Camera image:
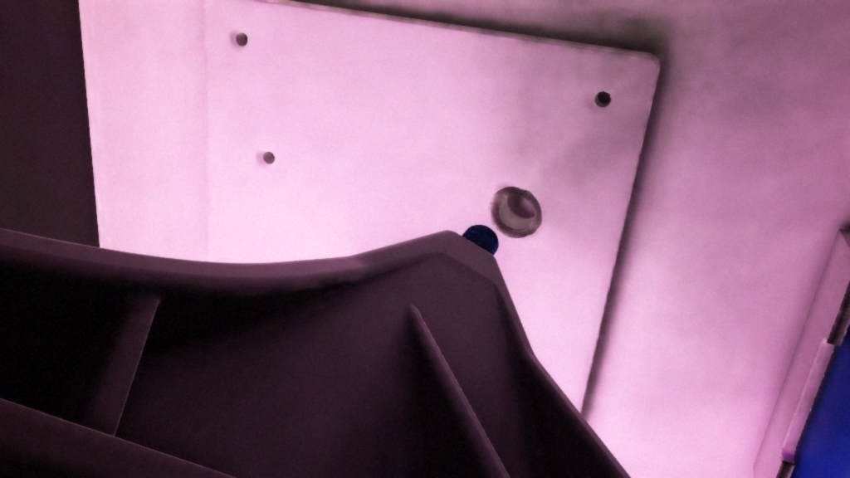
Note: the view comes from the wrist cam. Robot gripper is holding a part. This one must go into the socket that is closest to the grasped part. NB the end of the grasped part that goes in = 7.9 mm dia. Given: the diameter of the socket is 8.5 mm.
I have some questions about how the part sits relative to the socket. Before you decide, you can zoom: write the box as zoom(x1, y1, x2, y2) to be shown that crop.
zoom(440, 150, 570, 280)
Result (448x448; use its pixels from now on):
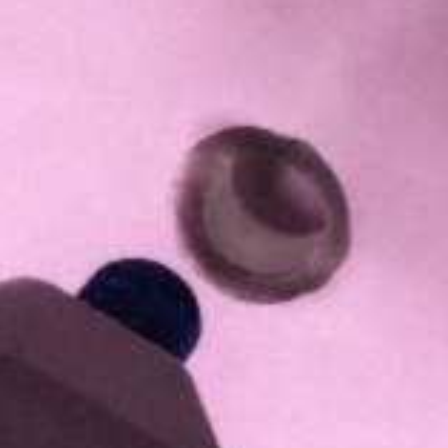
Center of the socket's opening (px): (262, 218)
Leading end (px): (141, 314)
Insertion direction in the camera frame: [0.34, -0.34, 0.88]
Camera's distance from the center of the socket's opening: 16.9 cm
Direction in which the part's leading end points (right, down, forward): [0.35, -0.35, 0.87]
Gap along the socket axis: 18.9 mm
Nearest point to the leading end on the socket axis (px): (194, 311)
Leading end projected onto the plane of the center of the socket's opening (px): (214, 221)
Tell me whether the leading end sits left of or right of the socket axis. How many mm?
Left, 3.4 mm
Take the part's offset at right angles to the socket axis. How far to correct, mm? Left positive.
-3.4 mm
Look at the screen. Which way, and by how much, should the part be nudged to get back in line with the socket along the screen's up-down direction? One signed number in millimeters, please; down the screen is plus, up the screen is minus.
-0.7 mm
